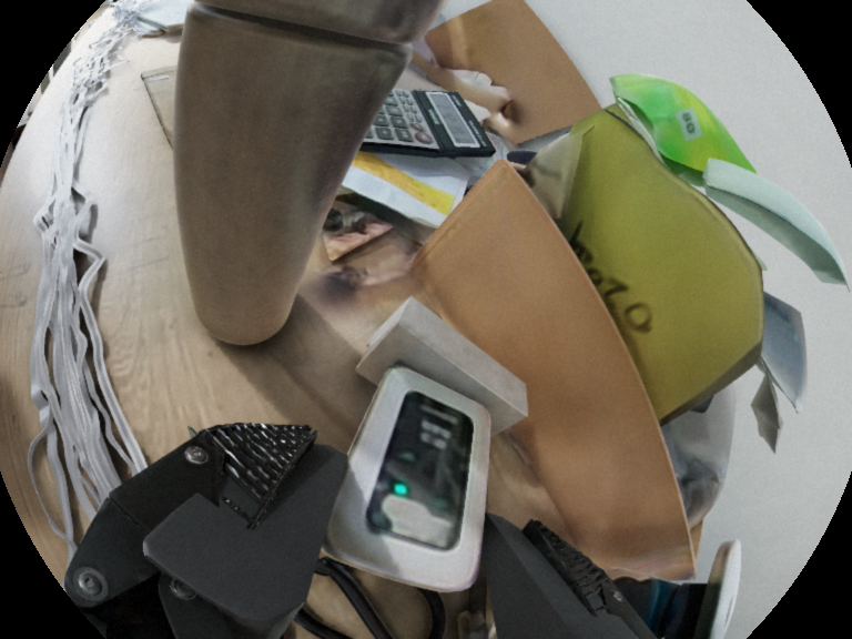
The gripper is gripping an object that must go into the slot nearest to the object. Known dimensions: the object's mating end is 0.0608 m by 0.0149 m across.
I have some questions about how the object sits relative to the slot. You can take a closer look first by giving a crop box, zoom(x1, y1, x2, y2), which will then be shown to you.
zoom(210, 249, 600, 639)
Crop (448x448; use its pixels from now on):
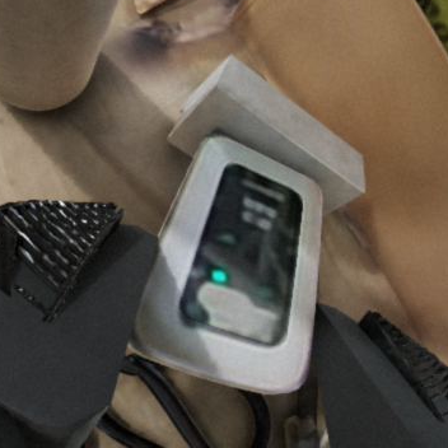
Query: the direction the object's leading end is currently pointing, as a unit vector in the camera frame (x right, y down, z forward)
[0.19, -0.53, 0.83]
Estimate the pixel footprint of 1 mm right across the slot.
2.1
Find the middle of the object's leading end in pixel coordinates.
[262, 164]
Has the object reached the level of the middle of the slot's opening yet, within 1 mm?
yes
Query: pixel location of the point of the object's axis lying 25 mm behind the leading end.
[252, 206]
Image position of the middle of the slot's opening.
[260, 172]
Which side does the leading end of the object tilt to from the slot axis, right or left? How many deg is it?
0°
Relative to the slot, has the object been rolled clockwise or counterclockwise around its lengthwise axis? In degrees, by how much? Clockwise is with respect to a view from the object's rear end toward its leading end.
11° counterclockwise
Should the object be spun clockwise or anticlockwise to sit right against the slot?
clockwise
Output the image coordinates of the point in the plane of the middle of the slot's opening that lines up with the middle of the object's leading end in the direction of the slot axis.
[262, 163]
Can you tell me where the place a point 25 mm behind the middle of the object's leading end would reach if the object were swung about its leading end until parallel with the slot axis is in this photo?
[252, 206]
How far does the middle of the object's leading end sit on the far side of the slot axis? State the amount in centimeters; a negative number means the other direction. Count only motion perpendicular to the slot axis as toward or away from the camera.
-0.64
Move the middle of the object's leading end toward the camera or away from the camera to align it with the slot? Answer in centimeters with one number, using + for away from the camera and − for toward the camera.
0.64
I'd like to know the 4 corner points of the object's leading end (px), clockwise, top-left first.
[219, 130], [315, 178], [300, 193], [207, 149]
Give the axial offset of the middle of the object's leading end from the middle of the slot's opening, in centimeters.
0.05
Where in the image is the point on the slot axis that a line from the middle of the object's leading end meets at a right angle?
[260, 173]
